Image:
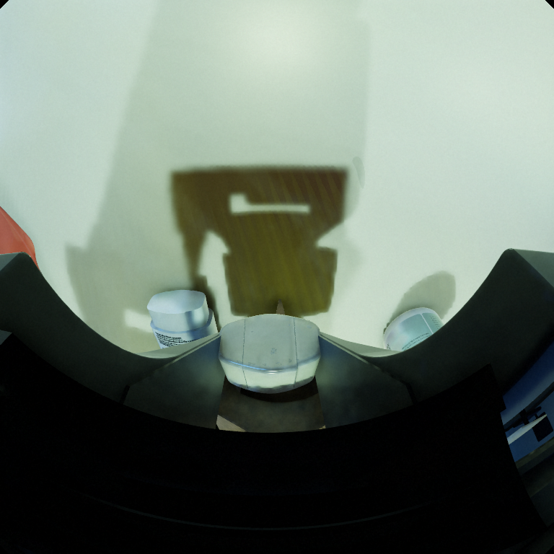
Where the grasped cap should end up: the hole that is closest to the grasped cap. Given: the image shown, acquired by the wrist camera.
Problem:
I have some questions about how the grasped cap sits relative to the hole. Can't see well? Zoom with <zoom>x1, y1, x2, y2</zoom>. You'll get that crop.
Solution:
<zoom>180, 250, 400, 470</zoom>
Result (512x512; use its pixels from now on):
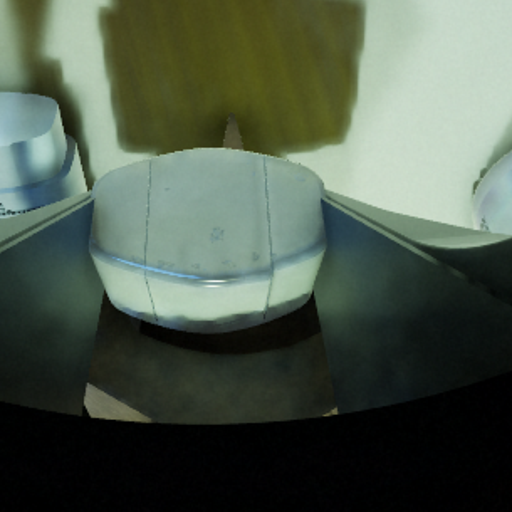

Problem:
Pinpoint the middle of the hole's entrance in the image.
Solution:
(235, 293)

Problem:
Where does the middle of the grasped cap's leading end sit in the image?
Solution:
(209, 268)

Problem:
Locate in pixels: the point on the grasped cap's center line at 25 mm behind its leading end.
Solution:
(206, 213)

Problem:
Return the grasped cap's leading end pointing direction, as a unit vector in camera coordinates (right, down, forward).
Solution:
[0.00, 0.69, 0.73]

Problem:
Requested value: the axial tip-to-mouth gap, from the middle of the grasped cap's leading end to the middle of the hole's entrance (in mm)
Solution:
5.0 mm

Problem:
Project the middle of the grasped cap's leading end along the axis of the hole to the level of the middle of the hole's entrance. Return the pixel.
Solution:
(210, 281)

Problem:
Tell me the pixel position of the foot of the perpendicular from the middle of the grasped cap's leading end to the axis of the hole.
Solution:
(234, 280)

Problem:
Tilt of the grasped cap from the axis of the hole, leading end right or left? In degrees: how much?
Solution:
Left, 0.8 degrees

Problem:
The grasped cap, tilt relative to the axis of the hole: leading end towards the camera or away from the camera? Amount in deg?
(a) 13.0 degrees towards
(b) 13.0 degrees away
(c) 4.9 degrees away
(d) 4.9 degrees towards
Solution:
b

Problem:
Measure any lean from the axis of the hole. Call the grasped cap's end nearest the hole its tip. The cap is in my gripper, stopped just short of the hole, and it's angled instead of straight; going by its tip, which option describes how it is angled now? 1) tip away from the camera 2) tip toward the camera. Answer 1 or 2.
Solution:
1

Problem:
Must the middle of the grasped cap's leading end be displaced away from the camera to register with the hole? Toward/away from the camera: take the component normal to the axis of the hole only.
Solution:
No
